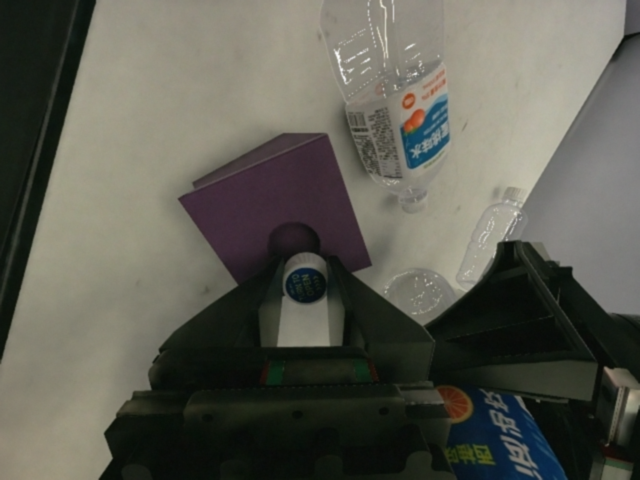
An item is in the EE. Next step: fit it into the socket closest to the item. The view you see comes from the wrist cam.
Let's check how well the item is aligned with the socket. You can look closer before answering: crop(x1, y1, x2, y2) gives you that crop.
crop(240, 180, 370, 310)
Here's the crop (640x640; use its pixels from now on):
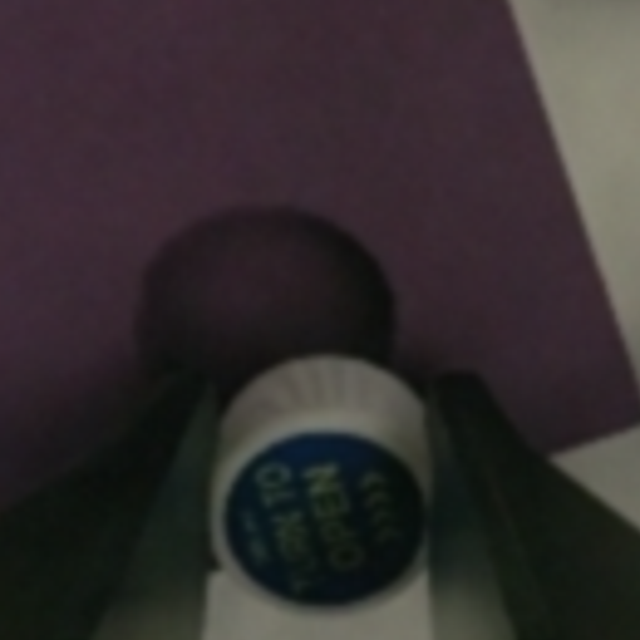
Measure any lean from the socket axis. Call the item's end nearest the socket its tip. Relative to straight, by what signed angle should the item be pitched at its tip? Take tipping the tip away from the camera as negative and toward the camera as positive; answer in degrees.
+6.0°
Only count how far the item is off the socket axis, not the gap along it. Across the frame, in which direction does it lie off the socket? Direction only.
right
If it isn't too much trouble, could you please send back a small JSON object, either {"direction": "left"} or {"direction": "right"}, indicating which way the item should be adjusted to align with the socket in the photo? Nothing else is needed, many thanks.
{"direction": "left"}
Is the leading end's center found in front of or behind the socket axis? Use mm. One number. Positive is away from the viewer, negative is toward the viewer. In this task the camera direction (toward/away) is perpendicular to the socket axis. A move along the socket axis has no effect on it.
+17
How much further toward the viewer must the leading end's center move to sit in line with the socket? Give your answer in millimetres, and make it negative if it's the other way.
+17
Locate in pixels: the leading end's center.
(326, 457)
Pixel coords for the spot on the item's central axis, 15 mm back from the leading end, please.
(325, 517)
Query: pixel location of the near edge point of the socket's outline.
(271, 205)
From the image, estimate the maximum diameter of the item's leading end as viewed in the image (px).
223 px
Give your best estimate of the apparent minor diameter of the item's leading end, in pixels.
196 px
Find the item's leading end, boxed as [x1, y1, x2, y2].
[214, 355, 438, 553]
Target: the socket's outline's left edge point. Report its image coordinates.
(132, 319)
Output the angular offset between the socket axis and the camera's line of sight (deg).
28.5 degrees
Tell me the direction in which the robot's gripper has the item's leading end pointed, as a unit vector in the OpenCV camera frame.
[-0.05, -0.35, 0.93]
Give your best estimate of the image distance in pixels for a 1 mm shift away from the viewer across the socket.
6.7
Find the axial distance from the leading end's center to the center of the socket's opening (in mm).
4 mm
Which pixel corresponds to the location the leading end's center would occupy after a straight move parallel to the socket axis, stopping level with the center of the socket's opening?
(327, 440)
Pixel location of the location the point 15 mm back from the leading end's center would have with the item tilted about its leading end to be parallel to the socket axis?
(325, 528)
